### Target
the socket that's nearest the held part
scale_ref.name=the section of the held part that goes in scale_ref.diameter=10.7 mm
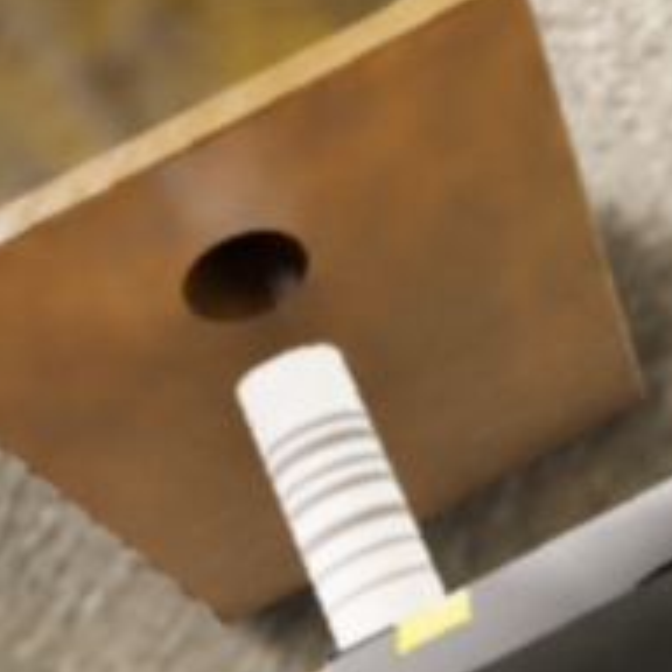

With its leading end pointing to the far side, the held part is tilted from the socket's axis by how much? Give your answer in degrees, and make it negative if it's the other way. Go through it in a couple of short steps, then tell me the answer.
If it were straight, the held part would be seen about 55° from end-on
It's seen about 69° from end-on
Its tail end leans 69 - 55 = 14° to the far side, so its leading end points to the near side
Final answer: -14

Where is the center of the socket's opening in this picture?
(246, 277)

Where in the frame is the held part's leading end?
(289, 373)

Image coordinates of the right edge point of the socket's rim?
(307, 252)

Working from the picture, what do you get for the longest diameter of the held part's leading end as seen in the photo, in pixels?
110 px

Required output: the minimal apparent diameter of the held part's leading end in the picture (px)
39 px

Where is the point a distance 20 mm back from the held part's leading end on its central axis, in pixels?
(365, 555)

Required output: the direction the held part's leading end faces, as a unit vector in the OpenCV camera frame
[-0.42, -0.84, 0.35]

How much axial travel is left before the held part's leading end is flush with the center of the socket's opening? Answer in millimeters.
13.0 mm

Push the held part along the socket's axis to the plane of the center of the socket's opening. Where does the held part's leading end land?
(248, 281)

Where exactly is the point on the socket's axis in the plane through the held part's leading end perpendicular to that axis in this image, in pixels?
(286, 369)
